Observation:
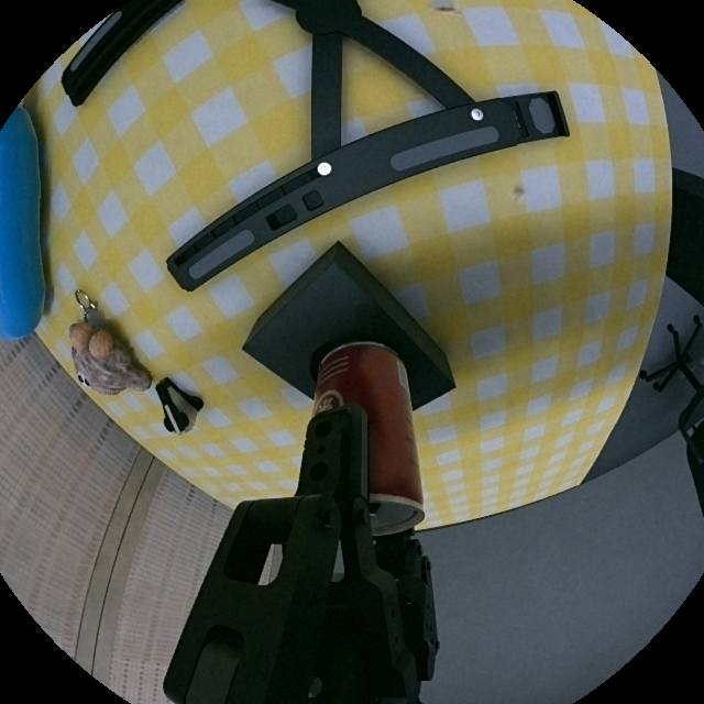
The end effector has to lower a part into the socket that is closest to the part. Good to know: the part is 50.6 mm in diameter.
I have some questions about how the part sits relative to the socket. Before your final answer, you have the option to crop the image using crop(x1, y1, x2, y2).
crop(290, 270, 460, 440)
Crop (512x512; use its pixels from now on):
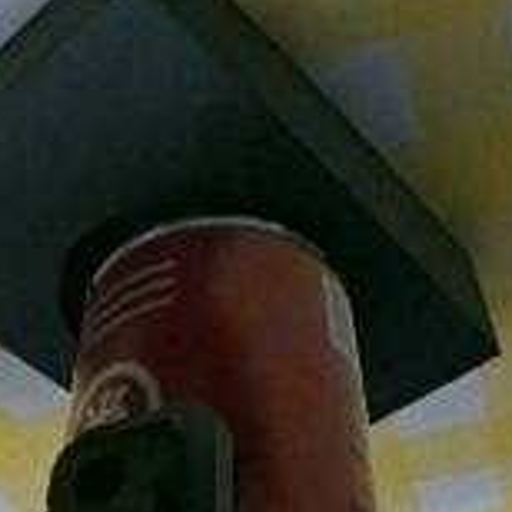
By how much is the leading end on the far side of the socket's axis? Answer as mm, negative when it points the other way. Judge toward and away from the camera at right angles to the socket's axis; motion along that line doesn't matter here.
-8.4
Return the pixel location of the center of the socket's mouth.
[179, 302]
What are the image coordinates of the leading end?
[217, 315]
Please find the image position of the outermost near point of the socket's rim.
[180, 203]
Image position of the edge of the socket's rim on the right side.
[301, 306]
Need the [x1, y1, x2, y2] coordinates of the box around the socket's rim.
[57, 204, 302, 383]
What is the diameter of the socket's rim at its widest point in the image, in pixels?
245 px
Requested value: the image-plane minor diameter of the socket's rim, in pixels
179 px
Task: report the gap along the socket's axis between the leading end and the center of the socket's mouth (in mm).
12.4 mm
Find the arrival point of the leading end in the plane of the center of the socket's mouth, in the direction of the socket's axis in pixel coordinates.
[217, 273]
